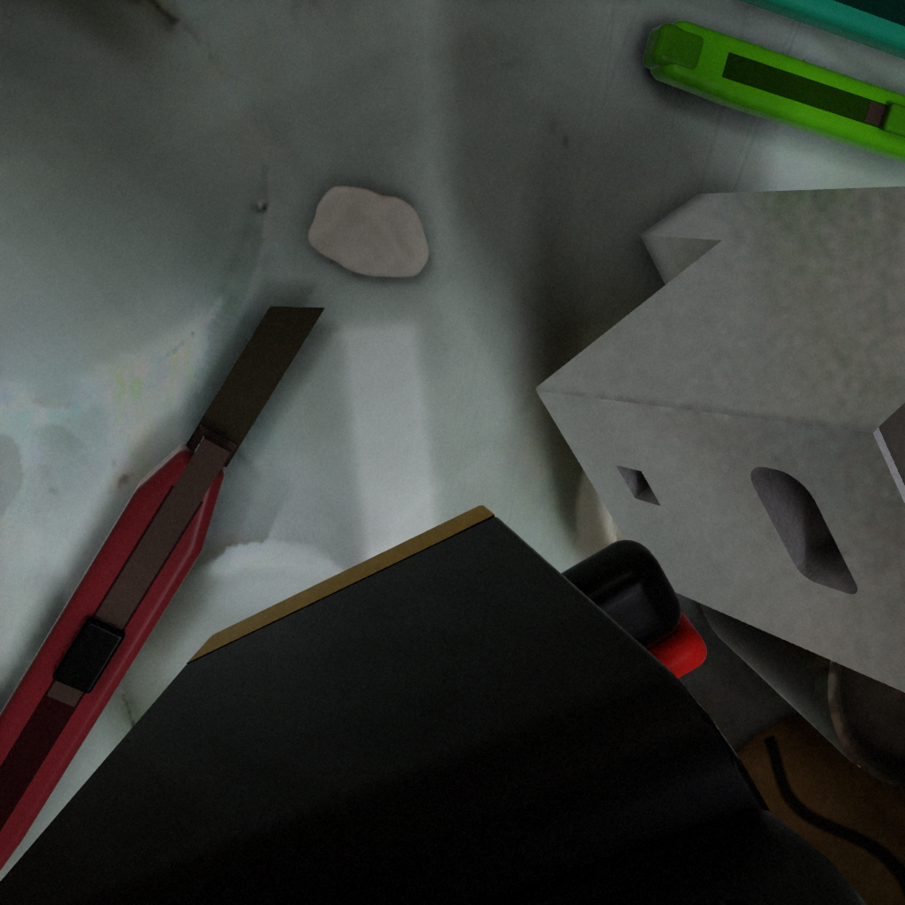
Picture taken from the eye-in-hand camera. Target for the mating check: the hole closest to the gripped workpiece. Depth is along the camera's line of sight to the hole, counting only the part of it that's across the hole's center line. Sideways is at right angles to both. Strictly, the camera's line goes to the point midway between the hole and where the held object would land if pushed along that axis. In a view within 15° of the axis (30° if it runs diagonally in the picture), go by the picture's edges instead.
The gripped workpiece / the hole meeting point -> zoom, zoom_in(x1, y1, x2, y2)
zoom_in(495, 380, 905, 790)
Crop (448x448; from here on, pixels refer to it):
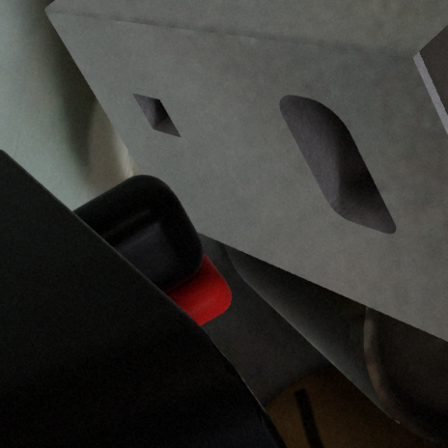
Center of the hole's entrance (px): [335, 163]
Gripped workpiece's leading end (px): [196, 232]
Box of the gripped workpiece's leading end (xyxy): [158, 169, 238, 301]
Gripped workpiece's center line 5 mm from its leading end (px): [161, 253]
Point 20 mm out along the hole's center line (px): [219, 272]
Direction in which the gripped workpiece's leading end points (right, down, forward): [0.85, -0.52, -0.06]
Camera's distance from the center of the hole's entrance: 12.3 cm
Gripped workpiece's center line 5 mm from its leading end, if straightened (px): [168, 259]
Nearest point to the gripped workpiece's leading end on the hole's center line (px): [240, 253]
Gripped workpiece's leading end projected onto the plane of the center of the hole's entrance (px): [287, 149]

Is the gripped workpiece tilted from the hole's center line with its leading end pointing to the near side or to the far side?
Near side

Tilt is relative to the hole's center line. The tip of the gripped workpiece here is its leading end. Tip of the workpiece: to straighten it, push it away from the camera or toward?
Away

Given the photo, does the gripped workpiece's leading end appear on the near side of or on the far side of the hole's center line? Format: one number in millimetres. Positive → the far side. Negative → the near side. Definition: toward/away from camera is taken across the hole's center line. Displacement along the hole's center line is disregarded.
6.0

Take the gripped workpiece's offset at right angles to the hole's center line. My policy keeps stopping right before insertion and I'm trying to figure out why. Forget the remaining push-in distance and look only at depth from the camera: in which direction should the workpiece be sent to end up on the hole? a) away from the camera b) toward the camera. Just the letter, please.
b

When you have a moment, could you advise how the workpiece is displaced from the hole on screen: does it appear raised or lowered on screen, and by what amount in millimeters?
Raised, 5.0 mm

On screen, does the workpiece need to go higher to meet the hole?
No

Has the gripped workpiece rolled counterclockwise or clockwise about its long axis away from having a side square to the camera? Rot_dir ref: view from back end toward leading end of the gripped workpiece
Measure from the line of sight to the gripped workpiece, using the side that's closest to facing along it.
Clockwise

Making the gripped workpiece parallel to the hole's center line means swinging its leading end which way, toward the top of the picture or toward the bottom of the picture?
Up
